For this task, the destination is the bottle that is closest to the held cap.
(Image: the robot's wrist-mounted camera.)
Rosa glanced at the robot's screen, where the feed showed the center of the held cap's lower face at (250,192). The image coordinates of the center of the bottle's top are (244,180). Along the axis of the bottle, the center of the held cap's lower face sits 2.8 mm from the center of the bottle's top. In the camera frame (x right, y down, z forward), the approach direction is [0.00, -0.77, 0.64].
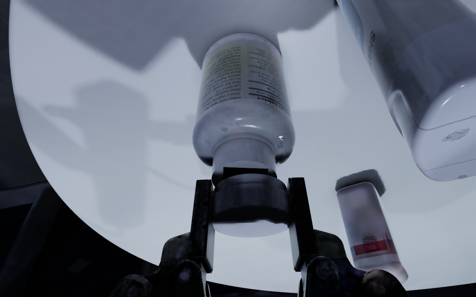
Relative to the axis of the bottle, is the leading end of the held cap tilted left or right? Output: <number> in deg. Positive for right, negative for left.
0
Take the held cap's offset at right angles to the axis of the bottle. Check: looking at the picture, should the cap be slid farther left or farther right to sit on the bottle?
Farther left
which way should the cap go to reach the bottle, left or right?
left
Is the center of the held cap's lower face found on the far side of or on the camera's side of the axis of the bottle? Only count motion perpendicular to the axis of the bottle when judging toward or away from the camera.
far side
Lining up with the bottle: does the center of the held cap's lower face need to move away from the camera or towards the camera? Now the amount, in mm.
6.8 mm towards
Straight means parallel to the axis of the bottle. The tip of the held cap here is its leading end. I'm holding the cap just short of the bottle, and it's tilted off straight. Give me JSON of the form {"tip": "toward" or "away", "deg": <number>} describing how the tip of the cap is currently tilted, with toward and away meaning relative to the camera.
{"tip": "toward", "deg": 3}
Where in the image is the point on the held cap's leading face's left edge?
(214,193)
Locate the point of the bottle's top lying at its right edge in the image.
(277,179)
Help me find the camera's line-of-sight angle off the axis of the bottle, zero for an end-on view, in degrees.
57
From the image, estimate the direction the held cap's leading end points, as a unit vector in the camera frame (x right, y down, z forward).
[-0.01, -0.81, 0.59]
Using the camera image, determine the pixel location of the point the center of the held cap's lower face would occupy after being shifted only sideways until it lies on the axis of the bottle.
(244,185)
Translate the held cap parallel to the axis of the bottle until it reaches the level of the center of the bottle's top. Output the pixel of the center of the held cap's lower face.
(250,187)
